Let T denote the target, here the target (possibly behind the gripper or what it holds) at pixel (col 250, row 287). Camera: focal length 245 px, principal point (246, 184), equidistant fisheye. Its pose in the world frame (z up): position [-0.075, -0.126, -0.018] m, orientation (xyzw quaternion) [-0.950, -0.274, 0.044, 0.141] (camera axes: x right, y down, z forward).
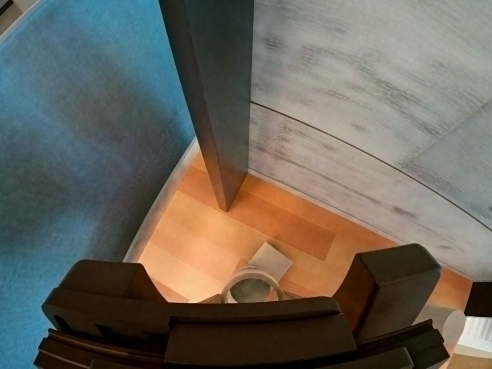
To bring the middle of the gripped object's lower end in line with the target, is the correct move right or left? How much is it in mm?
Left, 0.9 mm
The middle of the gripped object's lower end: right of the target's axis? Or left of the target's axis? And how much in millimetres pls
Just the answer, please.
Right, 0.9 mm
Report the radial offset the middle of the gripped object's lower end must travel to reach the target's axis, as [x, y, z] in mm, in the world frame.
[-4.4, 5.2, 0.0]
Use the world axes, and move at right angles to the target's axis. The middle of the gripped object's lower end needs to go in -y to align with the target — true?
No
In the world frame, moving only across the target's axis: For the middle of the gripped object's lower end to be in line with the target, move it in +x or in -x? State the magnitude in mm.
-x, 4.4 mm
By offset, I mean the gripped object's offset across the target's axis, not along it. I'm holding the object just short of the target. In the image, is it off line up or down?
down
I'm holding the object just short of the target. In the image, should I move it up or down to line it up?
up
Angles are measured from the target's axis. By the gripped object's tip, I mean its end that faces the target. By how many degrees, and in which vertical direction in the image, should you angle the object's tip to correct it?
6° down
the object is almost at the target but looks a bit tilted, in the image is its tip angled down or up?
its tip is angled up.
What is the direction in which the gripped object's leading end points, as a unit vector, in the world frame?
[-0.05, 0.09, -0.99]
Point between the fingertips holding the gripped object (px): (250, 297)
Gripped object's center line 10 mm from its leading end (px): (251, 301)
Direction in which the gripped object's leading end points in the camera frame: [0.01, 0.20, 0.98]
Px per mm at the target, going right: 1.4
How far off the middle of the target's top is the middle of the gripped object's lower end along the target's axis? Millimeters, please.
Can't tell exactly from nearly end-on: probably 0 to 9 mm. A side view would settle it.
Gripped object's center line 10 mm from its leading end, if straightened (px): (251, 299)
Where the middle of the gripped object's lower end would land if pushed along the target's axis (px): (251, 296)
